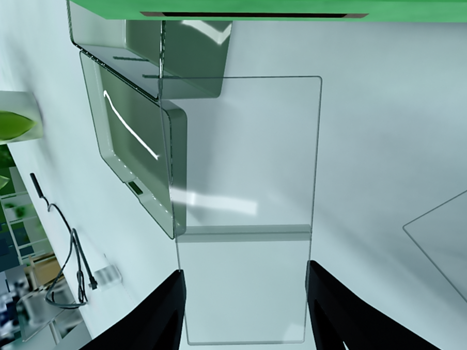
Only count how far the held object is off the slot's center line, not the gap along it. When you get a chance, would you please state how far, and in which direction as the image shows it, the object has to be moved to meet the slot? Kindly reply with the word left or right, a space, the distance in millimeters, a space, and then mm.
right 4.6 mm

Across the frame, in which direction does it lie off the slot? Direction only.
left

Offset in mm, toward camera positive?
2.3 mm
